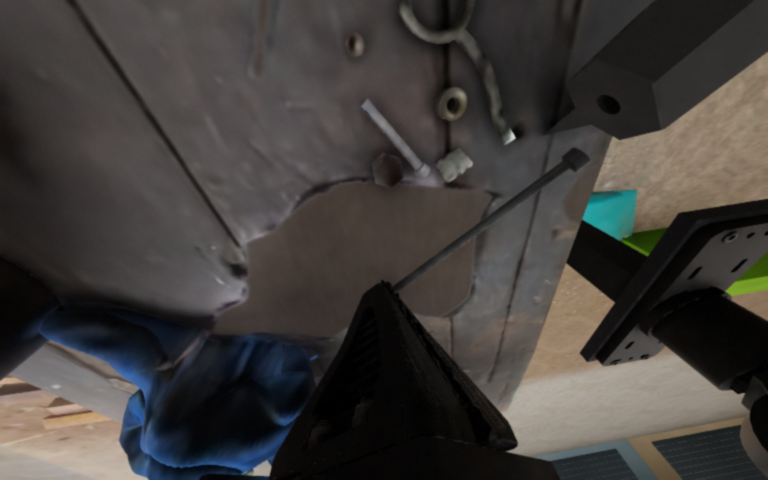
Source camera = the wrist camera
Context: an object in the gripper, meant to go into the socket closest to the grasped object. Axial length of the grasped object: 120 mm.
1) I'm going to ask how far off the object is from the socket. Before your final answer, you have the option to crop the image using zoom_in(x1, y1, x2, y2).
zoom_in(460, 30, 700, 270)
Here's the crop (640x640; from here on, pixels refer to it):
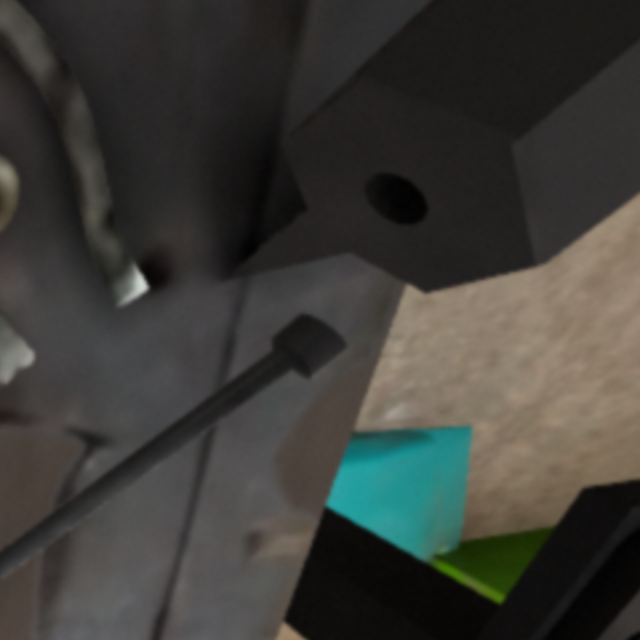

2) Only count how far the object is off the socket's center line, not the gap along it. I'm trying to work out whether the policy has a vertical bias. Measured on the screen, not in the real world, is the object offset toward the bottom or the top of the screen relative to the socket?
Bottom

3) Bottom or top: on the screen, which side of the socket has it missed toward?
bottom

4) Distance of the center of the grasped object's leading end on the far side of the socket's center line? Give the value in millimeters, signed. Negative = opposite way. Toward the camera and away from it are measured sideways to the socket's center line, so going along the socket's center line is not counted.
-2.5

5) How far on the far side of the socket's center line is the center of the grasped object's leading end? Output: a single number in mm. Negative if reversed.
-2.5

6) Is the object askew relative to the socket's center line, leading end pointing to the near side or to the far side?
near side

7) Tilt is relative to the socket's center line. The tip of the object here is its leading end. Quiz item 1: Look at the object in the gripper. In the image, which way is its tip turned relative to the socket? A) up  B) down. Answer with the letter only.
B

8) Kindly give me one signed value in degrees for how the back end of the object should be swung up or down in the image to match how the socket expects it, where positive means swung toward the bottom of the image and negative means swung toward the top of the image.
+3°

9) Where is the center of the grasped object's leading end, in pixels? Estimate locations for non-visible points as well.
(324, 330)

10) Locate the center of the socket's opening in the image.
(395, 199)

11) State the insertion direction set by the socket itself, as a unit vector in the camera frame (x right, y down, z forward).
[0.67, -0.65, -0.34]

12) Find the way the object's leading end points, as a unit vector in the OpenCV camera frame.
[0.68, -0.61, -0.41]

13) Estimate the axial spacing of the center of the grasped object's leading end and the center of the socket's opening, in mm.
16.4 mm

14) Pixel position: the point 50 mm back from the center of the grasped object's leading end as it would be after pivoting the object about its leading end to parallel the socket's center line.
(22, 574)

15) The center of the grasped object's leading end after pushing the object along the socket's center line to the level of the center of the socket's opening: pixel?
(454, 226)
